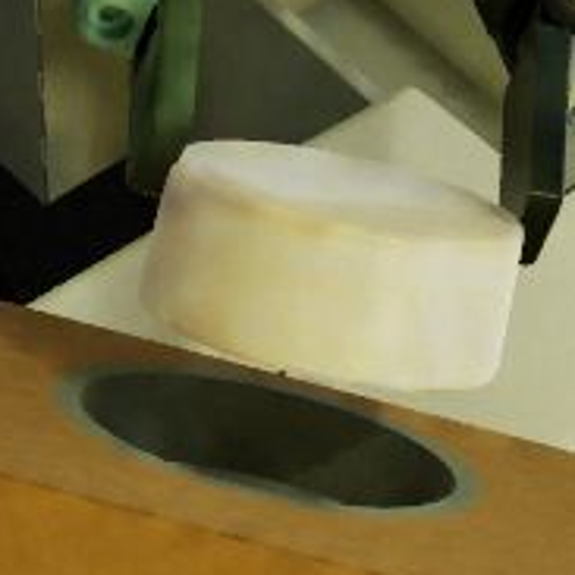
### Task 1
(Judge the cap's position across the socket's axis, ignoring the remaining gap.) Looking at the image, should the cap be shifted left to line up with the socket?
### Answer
Yes
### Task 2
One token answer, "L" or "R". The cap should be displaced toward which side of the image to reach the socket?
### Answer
L
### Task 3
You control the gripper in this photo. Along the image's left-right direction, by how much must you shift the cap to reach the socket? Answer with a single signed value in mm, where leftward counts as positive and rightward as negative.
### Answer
+3.8 mm
